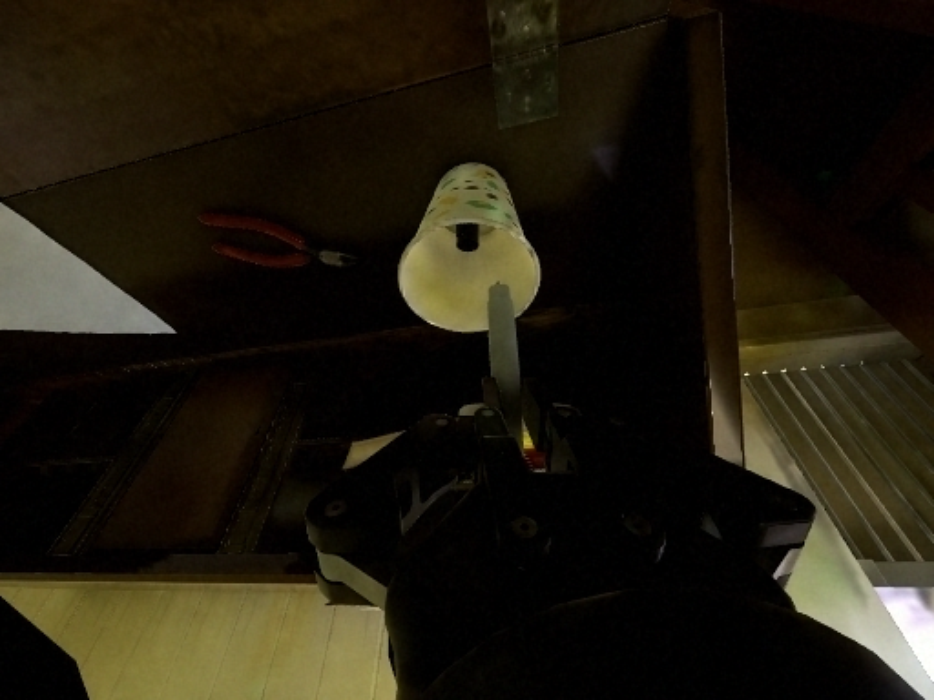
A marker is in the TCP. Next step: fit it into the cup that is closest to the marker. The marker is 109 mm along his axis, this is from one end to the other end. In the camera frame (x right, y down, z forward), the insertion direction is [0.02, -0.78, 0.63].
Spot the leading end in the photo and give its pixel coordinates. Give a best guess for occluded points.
(498, 281)
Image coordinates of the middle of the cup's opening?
(469, 285)
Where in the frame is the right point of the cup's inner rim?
(536, 282)
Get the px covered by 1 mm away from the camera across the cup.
1.2
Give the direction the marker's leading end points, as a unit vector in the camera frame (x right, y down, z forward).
[-0.02, -0.91, 0.41]
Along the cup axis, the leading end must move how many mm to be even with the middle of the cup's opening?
0.1 mm
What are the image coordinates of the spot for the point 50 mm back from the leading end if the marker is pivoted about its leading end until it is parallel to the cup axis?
(502, 343)
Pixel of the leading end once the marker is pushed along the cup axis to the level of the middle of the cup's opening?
(498, 281)
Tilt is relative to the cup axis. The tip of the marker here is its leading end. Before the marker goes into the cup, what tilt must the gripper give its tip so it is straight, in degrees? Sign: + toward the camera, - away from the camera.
-14.4°
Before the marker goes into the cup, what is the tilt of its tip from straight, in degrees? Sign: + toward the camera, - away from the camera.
+14.4°
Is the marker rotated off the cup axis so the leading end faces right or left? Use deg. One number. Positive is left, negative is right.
1.2
